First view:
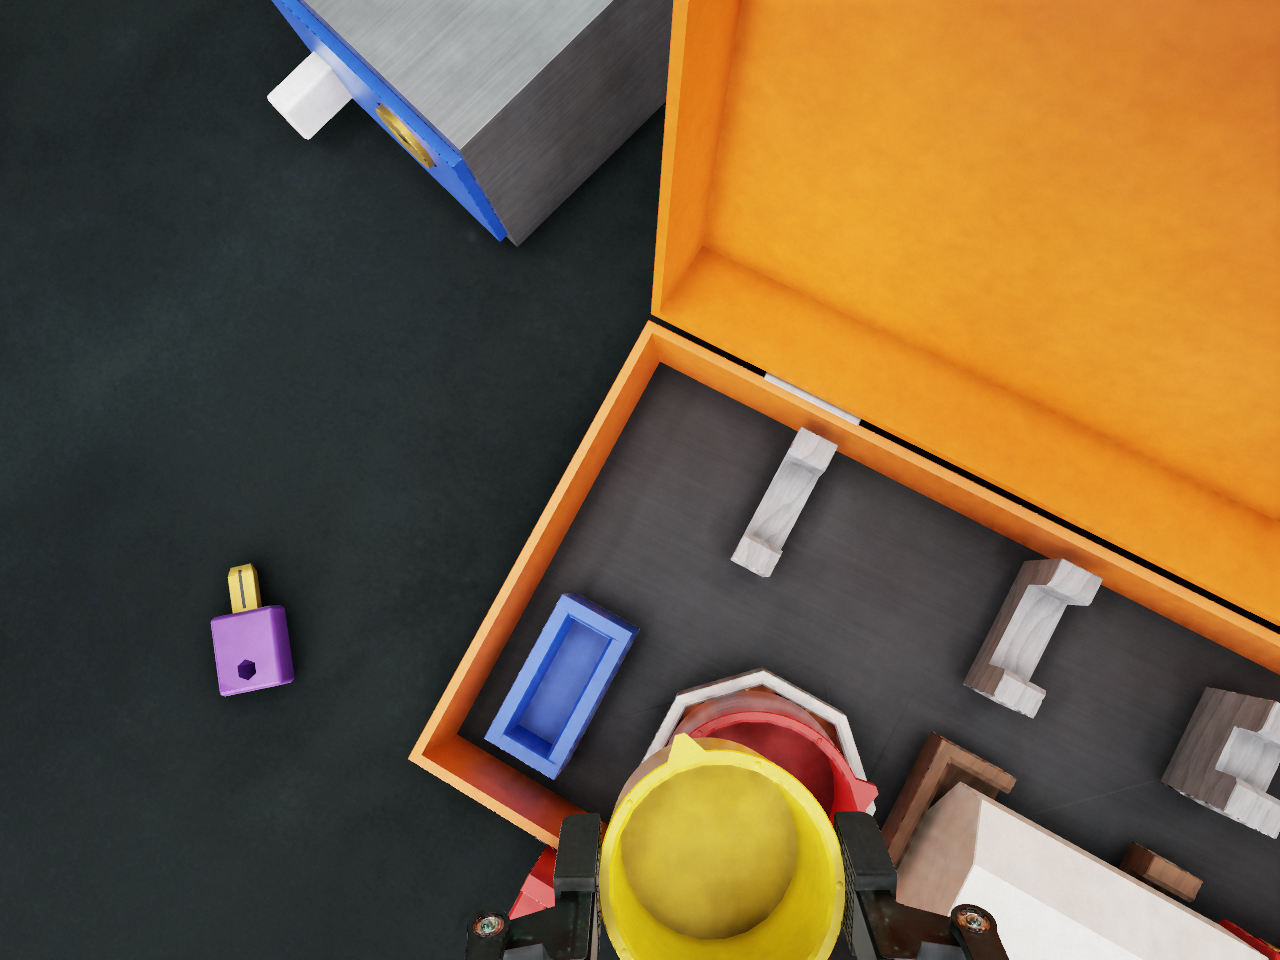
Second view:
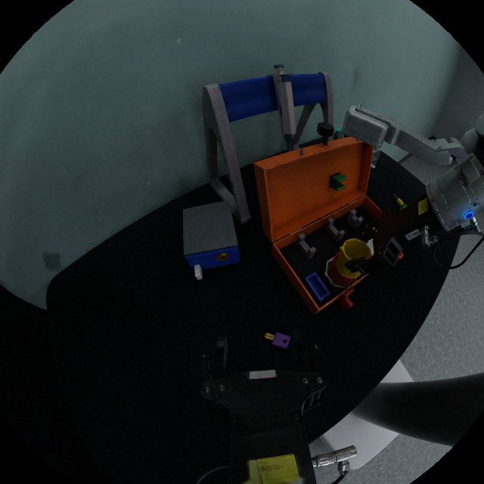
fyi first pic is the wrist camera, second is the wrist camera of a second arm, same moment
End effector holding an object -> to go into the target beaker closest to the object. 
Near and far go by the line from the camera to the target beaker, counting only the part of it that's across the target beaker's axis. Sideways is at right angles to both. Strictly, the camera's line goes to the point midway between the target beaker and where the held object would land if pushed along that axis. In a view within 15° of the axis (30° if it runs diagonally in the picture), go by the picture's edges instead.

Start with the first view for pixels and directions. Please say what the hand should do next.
Tilt the object's back end 5° left and 7° farther from the camera, pivoting on its leading end. Shift the object 12.6 mm right. Then slide it straight in.
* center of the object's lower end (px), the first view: x=707, y=840
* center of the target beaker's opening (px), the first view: x=757, y=821
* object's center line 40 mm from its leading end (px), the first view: x=720, y=876
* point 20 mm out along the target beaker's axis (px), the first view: x=761, y=846
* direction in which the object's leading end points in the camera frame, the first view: [0.02, 0.25, 0.97]
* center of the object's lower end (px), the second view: x=349, y=266
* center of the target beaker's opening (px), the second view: x=347, y=264
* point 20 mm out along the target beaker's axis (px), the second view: x=352, y=258
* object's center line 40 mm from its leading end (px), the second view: x=356, y=251
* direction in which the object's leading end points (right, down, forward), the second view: [0.12, 0.64, 0.76]
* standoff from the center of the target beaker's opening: 14.7 mm
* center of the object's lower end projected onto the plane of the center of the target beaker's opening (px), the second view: x=346, y=270
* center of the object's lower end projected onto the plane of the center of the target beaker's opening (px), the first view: x=708, y=822
